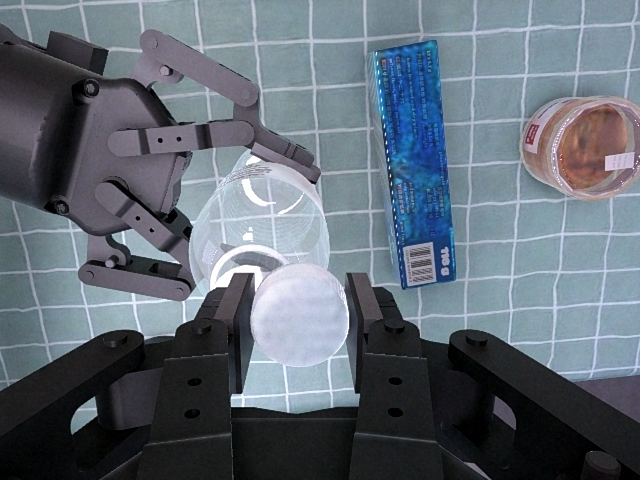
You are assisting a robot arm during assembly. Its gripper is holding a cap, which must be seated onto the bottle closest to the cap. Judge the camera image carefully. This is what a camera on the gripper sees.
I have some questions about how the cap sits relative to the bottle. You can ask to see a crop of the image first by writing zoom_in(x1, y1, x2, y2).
zoom_in(130, 90, 470, 430)
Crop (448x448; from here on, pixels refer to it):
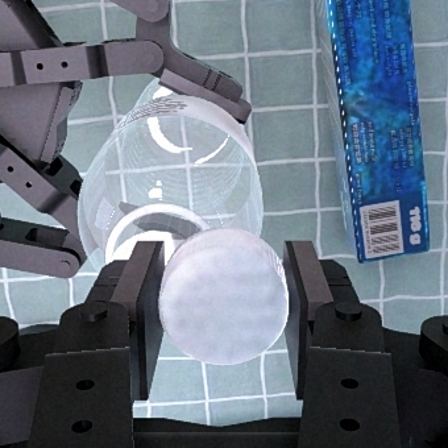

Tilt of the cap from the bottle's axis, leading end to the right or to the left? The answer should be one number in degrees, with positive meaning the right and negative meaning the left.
+1
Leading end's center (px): [224, 284]
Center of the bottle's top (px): [159, 279]
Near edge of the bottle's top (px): [162, 230]
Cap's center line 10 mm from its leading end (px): [224, 302]
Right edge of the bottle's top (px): [211, 284]
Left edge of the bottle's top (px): [105, 275]
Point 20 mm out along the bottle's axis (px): [151, 318]
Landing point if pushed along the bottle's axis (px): [224, 281]
